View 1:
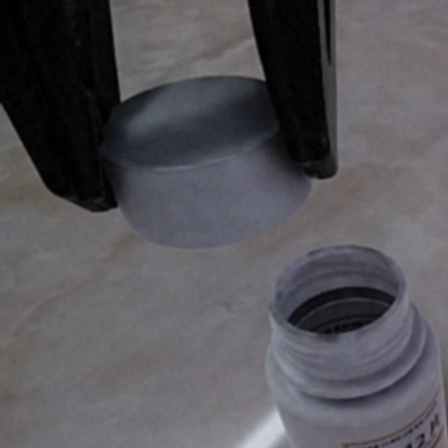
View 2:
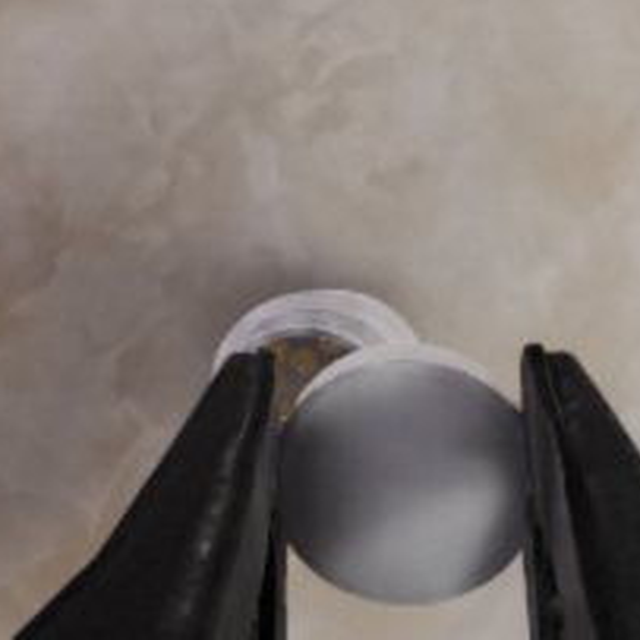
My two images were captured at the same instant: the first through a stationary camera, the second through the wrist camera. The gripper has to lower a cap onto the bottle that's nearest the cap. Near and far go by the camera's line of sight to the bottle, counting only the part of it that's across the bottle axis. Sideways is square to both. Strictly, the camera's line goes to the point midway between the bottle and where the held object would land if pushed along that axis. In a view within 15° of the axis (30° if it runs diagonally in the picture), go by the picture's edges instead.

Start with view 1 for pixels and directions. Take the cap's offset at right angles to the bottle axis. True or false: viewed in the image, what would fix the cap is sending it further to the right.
True

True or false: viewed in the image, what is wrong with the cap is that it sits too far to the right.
False

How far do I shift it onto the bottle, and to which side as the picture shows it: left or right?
13.8 mm to the right

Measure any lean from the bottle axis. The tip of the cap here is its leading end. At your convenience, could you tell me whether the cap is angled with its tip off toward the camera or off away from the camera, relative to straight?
Toward

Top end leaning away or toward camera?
away
